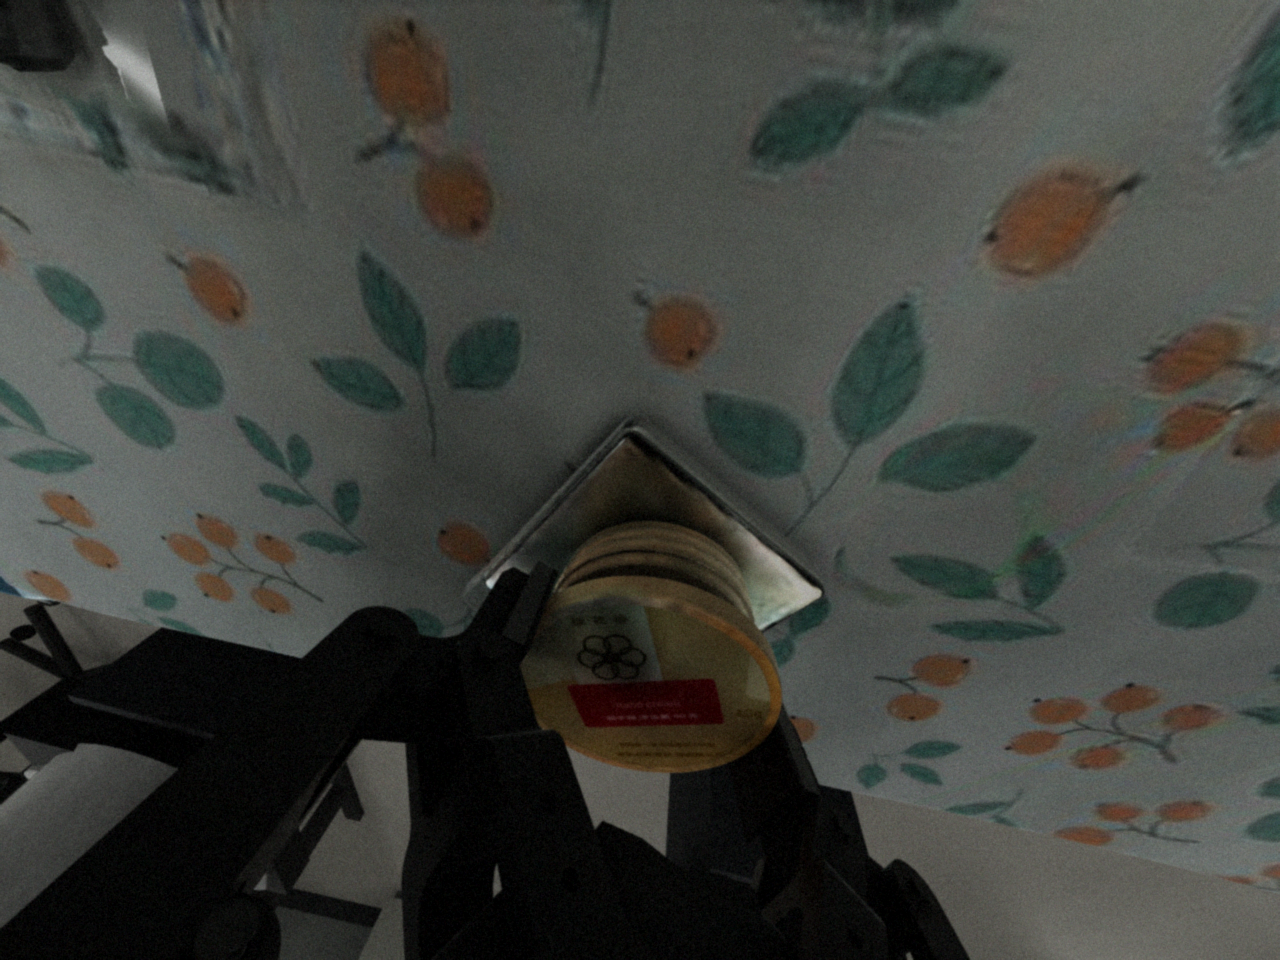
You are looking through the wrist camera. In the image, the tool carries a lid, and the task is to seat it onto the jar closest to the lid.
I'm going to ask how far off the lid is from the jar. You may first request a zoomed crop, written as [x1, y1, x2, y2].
[480, 430, 920, 870]
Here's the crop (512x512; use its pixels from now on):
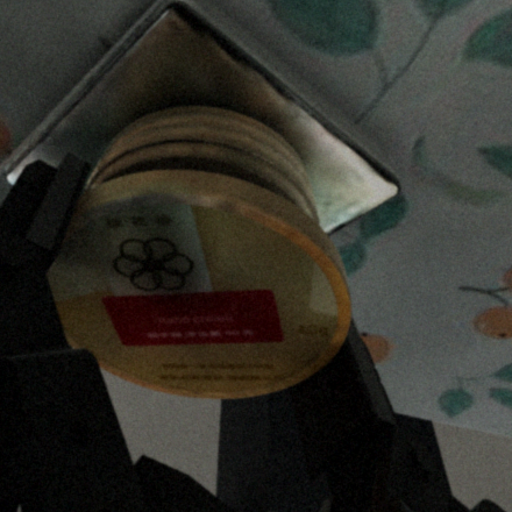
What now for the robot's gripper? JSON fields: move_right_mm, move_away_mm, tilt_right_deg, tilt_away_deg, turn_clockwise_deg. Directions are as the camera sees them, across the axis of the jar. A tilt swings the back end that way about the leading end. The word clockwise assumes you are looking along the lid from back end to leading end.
{"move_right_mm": -0.3, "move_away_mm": 12.5, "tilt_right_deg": 0, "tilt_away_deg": 1, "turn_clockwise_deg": 0}
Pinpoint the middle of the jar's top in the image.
(195, 250)
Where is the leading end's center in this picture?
(191, 284)
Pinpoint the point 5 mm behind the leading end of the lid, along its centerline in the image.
(189, 302)
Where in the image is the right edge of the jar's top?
(317, 269)
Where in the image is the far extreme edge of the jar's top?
(185, 323)
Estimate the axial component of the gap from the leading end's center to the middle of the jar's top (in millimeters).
20.6 mm
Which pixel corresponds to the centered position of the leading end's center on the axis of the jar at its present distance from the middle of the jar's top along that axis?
(186, 315)
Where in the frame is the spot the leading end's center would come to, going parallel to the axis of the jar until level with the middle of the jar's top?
(199, 221)
